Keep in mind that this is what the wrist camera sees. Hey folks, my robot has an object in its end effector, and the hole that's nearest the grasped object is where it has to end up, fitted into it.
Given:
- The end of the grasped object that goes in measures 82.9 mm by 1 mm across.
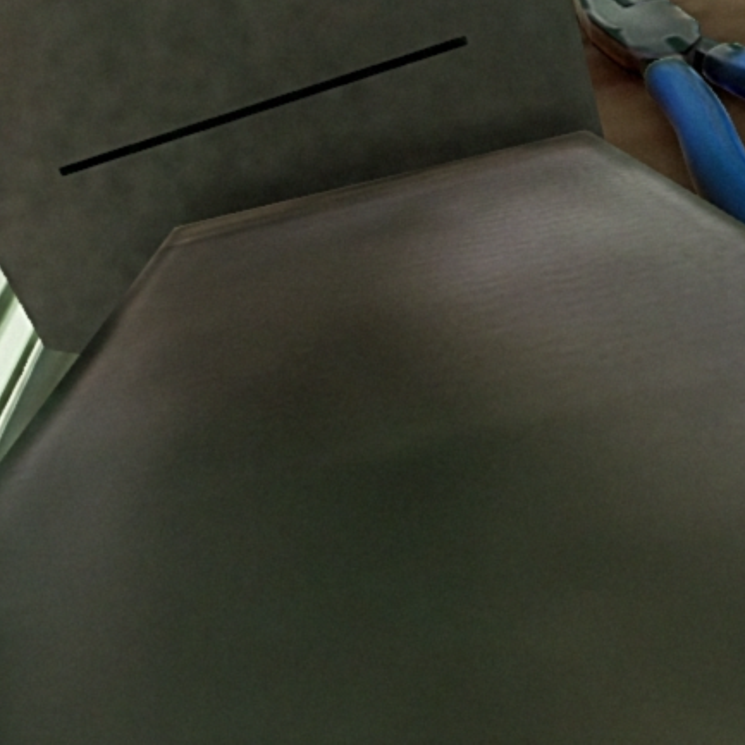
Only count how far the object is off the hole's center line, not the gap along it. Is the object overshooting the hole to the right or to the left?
right
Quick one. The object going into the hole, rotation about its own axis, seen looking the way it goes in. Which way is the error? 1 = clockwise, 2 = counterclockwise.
1
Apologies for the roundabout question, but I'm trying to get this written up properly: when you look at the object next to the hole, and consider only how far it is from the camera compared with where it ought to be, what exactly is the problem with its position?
It's too far from the camera
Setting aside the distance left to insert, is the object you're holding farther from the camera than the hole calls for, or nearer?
Farther
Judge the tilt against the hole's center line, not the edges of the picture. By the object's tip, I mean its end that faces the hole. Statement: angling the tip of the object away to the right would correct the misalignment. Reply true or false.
false
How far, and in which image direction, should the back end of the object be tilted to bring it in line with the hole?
2° to the right
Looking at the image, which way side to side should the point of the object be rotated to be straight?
Left
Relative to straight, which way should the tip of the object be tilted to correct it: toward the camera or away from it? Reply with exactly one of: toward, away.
toward
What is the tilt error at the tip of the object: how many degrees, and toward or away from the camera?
8° away from the camera
